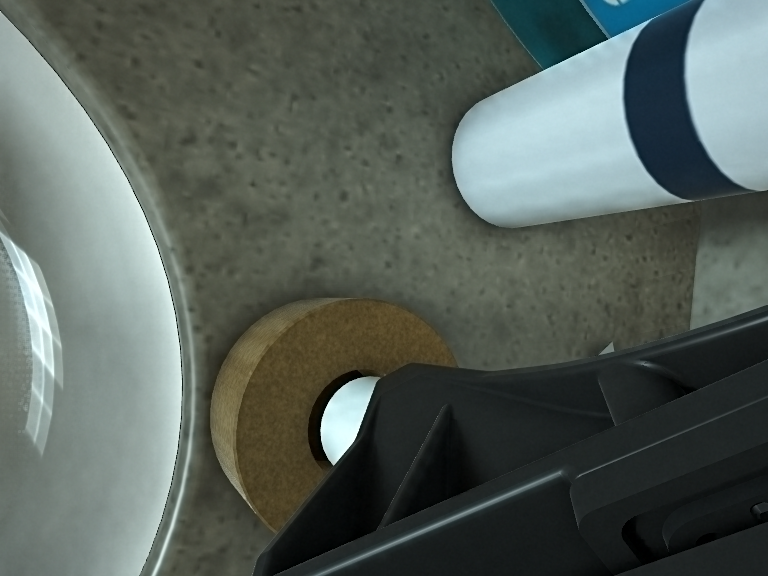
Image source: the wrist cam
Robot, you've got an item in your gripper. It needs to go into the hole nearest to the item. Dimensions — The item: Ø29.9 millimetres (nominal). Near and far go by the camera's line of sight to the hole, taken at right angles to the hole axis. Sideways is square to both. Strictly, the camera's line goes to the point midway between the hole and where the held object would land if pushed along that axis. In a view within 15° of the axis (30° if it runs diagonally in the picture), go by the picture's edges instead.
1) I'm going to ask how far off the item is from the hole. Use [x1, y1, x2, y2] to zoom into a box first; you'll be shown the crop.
[250, 340, 480, 570]
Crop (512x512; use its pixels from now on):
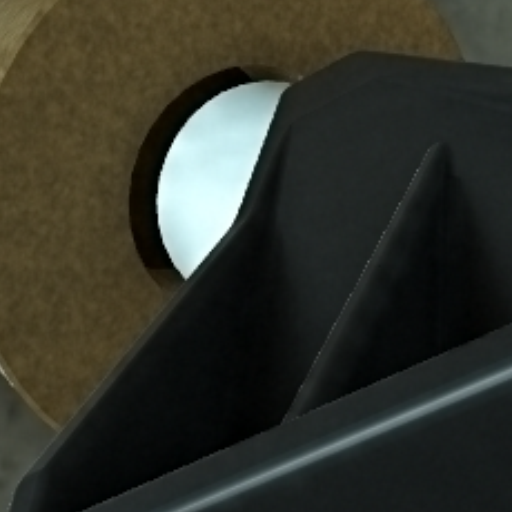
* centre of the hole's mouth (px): (248, 191)
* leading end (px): (251, 188)
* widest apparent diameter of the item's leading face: 221 px
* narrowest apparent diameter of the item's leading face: 184 px
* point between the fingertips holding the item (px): (397, 154)
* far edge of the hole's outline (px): (347, 237)
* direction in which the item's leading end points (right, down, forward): [-0.51, -0.02, 0.86]
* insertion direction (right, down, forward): [-0.45, 0.01, 0.90]
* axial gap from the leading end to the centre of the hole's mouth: 0.16 cm
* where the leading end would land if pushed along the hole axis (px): (246, 186)
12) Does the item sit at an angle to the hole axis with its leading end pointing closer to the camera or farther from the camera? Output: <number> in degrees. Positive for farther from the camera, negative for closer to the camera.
-4
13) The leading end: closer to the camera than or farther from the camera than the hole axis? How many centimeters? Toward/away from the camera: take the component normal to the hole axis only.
0.06 cm closer
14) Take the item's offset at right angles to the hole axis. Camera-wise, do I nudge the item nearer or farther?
farther
